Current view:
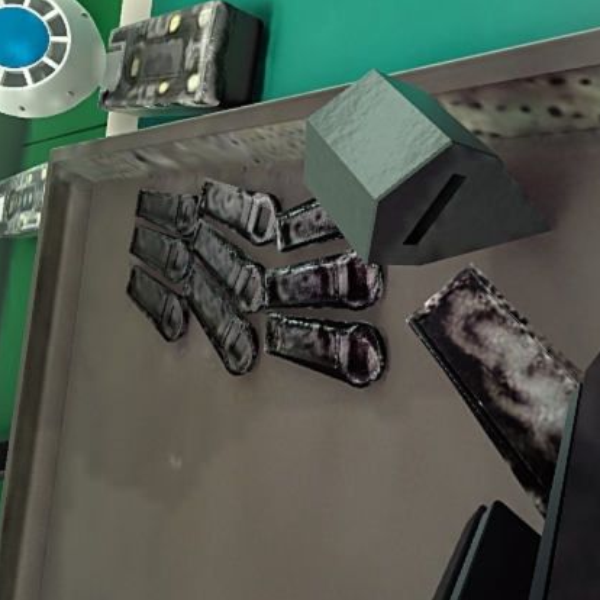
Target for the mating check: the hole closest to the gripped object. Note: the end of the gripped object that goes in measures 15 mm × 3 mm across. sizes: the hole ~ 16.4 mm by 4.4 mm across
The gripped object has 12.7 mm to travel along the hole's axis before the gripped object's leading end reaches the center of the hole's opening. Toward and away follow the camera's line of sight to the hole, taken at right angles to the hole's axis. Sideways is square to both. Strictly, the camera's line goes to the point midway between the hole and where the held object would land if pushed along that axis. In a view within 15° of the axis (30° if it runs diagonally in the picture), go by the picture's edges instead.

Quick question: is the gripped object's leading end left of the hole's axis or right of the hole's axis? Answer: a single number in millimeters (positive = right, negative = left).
-8.5
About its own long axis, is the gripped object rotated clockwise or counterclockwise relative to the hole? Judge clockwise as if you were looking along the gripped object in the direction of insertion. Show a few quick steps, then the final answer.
Across its leading end, its midline runs from [407, 322] to [473, 263]
Matched to the hole, that would run from [416, 323] to [465, 259]
So it's rolled about 25° clockwise
Answer: clockwise
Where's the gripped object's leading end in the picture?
[440, 292]
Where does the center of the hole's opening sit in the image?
[434, 210]
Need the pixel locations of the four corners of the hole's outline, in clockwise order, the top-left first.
[453, 173], [467, 176], [416, 245], [402, 244]
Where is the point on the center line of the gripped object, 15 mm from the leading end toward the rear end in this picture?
[501, 363]
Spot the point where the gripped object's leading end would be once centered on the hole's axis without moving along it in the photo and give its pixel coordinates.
[479, 259]
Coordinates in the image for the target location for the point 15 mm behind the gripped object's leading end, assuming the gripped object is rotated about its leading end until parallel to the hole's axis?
[500, 364]
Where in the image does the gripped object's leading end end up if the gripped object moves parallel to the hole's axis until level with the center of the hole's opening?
[397, 241]
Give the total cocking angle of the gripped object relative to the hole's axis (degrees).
1°
